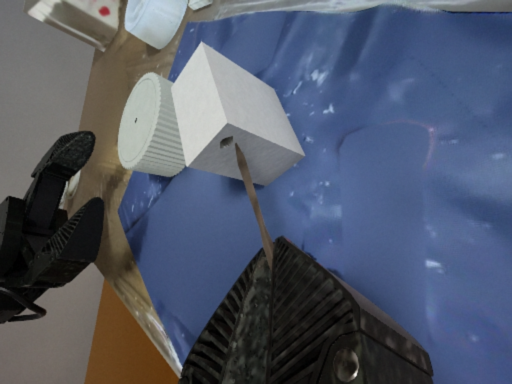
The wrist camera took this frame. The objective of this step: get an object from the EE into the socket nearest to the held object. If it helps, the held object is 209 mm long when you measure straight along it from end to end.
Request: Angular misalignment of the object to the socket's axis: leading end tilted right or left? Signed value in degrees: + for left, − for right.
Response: 0
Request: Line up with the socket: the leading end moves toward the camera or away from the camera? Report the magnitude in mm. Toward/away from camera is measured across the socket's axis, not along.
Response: 2.5 mm toward
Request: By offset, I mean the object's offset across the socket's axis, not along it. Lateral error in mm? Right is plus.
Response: 3.9 mm
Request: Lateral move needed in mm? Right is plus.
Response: -3.9 mm
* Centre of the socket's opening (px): [226, 142]
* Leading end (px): [235, 143]
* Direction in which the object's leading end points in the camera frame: [-0.28, -0.84, 0.47]
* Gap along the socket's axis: 0.1 mm
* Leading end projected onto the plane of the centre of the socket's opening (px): [235, 143]
